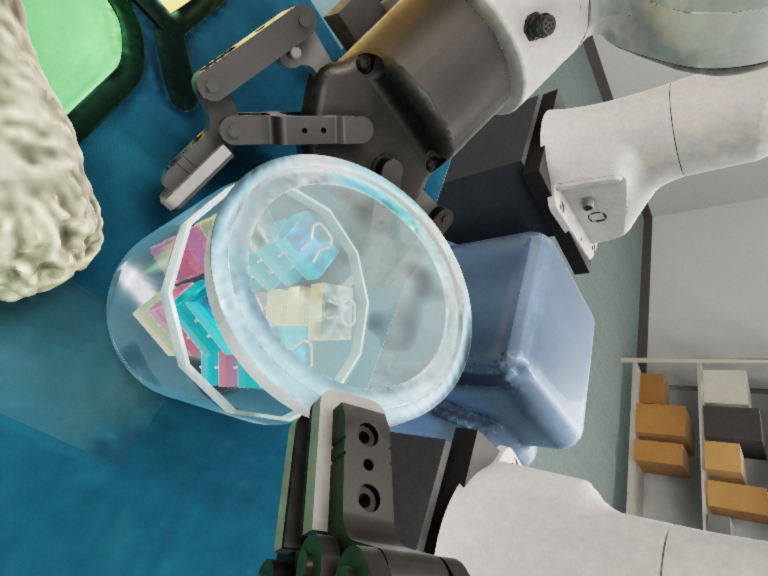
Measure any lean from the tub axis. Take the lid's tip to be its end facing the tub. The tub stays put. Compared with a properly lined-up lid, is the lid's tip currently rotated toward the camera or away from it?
The tip is rotated 11° away from the camera.
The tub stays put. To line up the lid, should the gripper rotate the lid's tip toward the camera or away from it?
Rotate the tip 11° toward the camera.
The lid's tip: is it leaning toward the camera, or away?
away
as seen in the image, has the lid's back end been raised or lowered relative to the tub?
it's been raised.
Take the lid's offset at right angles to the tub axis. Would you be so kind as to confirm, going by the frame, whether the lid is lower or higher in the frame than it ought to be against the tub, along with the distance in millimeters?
Higher, 2.2 mm
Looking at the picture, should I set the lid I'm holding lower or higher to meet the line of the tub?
lower
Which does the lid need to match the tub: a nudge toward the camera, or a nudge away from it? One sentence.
It needs a nudge toward the camera.
